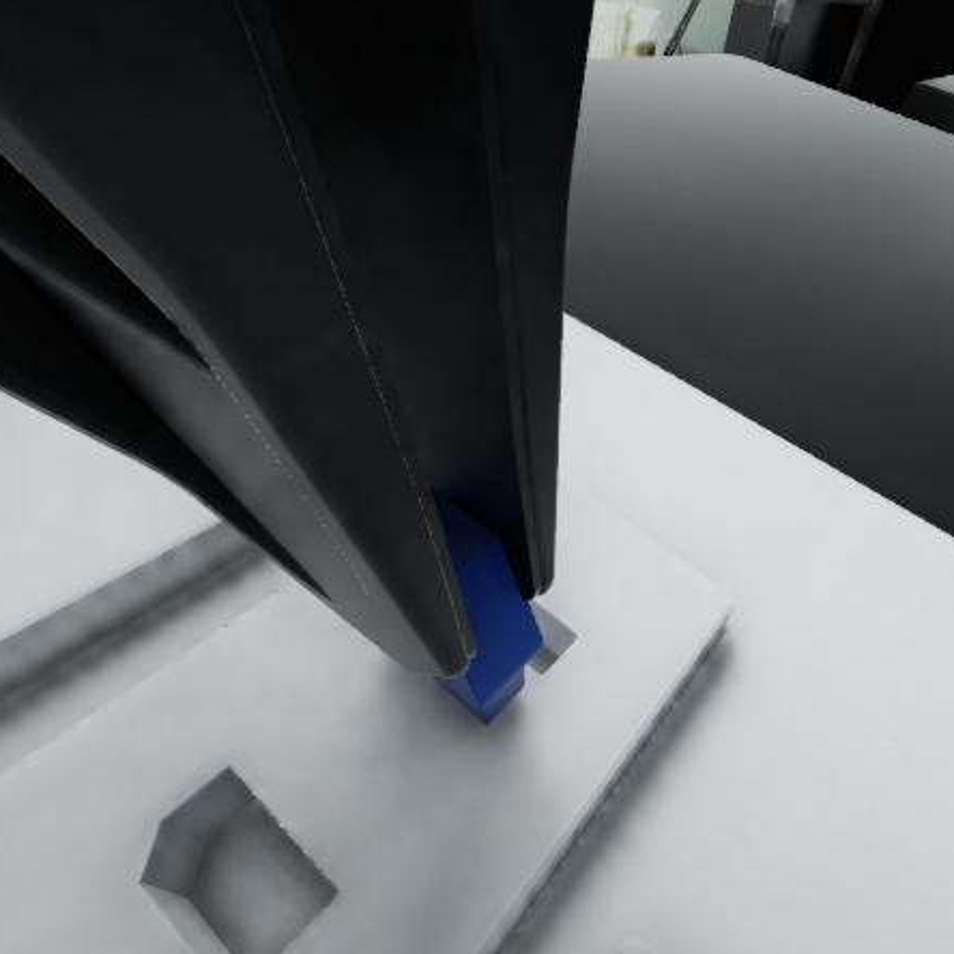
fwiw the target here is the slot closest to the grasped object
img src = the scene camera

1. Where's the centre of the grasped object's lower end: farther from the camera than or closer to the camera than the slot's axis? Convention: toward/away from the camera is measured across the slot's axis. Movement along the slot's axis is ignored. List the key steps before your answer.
Leading end at [455, 660], slot at [508, 613]
Gap along the axis ≈ 1.6 mm
Pushed straight in, it lands at [455, 665]
Its miss has a component of 44.0 px closer to the camera
Scale that way ≈ 6.8 px/mm
Offset = 44.0 / 6.8 = 6.5 mm
Answer: closer
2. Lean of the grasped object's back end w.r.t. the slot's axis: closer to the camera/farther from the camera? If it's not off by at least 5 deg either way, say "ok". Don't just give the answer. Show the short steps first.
If it were straight, the grasped object would be seen about 26° from end-on
It's seen about 27° from end-on
Its back end leans 27 - 26 = 1° farther from the camera, so its leading end points closer to the camera
Answer: ok
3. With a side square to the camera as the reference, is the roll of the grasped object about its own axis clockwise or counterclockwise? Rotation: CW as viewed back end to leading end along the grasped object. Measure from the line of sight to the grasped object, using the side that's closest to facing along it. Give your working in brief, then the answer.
Across its leading end, its midline runs from [434, 679] to [474, 642]
Square to the camera, that would run from [428, 668] to [481, 653]
So it's rolled about 32° counterclockwise
Answer: counterclockwise
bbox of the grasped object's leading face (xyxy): [386, 602, 525, 726]
